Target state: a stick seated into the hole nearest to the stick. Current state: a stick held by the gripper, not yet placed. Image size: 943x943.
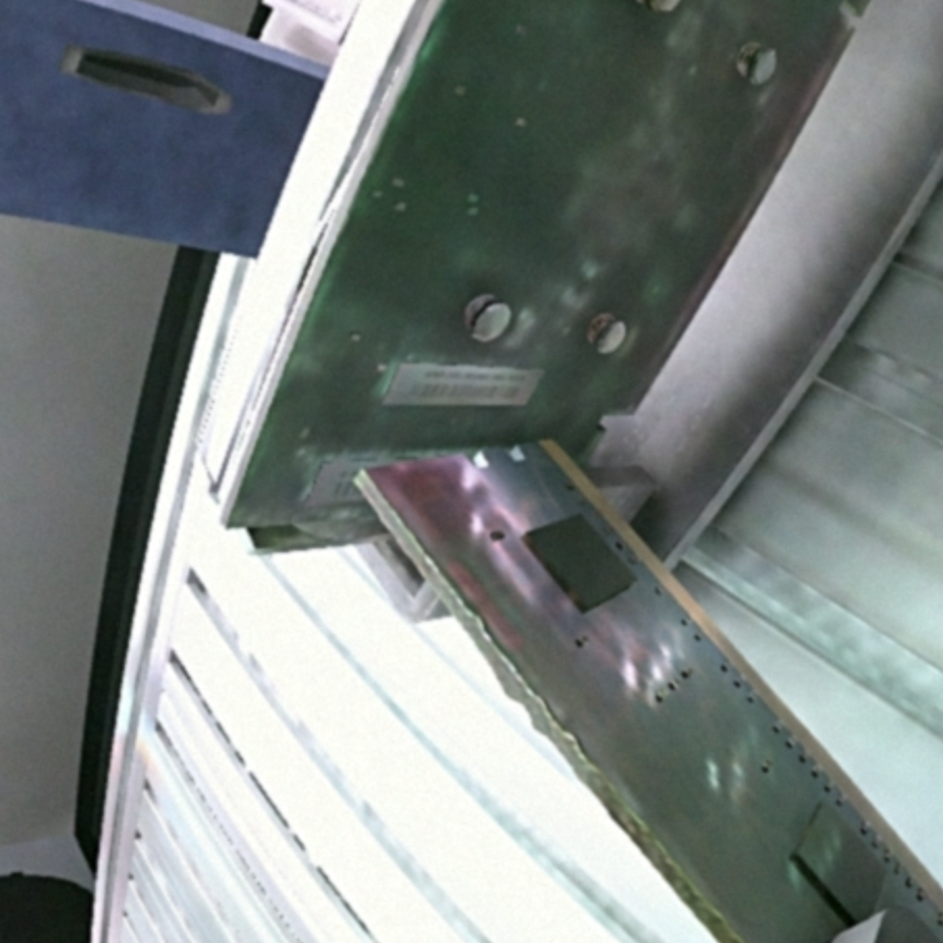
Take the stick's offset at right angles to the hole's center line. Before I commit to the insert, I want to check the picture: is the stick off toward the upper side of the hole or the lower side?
It's off toward the upper side in the picture.
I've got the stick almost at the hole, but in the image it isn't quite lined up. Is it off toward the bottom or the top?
top
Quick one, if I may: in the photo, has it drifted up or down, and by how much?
Up, 2.3 mm
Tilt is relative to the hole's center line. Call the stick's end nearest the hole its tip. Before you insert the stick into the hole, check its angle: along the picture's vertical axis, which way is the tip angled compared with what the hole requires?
Up
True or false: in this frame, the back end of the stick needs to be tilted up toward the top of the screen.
True
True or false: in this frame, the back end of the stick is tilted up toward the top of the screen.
False
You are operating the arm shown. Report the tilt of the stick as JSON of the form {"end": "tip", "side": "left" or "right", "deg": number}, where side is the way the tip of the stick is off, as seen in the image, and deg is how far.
{"end": "tip", "side": "left", "deg": 4}
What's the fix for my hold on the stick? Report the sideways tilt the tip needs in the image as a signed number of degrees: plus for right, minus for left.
4°
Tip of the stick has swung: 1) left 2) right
1
